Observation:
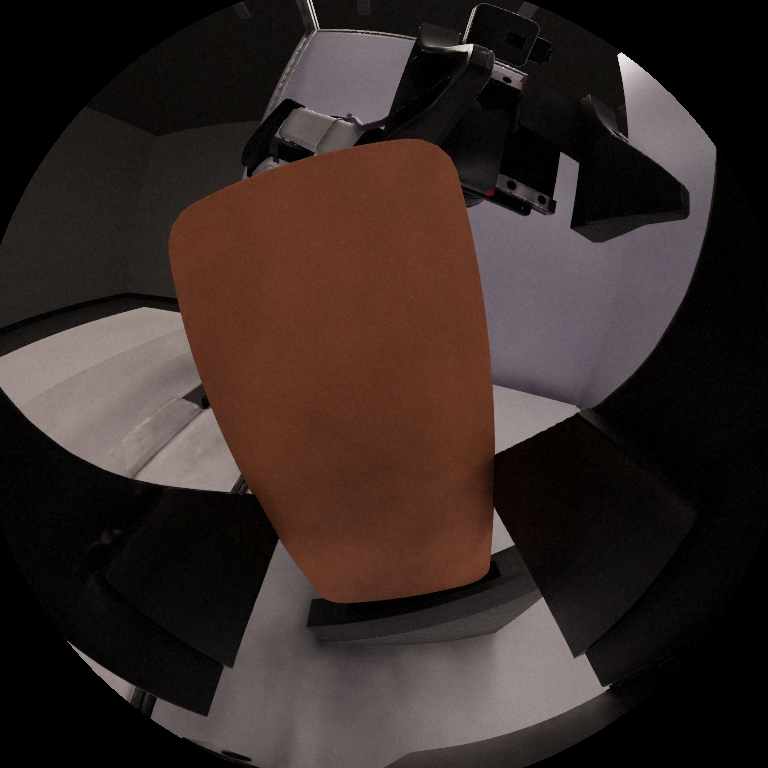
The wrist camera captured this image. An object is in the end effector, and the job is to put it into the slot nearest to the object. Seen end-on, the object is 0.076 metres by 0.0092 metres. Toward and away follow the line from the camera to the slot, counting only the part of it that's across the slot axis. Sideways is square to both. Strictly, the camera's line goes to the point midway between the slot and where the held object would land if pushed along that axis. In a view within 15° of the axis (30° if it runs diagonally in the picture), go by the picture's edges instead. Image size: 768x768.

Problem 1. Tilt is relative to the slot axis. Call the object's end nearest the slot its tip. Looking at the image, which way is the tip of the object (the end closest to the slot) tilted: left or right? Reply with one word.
left
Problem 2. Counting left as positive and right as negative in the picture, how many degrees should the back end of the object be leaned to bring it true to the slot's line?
7.6°
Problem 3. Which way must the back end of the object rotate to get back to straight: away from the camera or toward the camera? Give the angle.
Away from the camera, 8.1°
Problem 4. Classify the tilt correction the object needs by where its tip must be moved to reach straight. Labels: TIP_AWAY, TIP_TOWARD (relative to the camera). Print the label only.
TIP_TOWARD
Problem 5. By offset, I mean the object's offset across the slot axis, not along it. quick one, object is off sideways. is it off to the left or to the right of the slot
to the left
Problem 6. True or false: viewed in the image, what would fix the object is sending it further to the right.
True
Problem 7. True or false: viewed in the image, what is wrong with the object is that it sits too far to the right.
False
